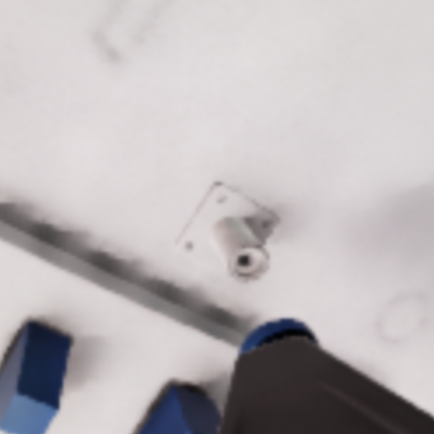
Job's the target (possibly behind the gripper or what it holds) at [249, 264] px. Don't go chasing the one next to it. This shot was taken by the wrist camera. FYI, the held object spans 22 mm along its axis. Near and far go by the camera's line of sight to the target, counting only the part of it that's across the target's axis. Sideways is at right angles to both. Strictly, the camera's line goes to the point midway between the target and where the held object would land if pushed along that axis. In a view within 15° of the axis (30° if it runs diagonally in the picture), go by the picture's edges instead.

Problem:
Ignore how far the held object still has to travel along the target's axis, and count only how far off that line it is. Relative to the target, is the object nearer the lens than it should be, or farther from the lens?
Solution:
Farther

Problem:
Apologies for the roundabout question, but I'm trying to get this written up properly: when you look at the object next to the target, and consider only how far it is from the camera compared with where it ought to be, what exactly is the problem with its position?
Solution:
It's too far from the camera

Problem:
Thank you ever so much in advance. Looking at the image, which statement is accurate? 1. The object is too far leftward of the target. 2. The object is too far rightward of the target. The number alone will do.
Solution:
1

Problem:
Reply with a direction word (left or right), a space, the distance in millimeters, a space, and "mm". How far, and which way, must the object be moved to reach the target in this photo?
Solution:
right 4.7 mm

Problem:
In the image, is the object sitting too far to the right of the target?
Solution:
No
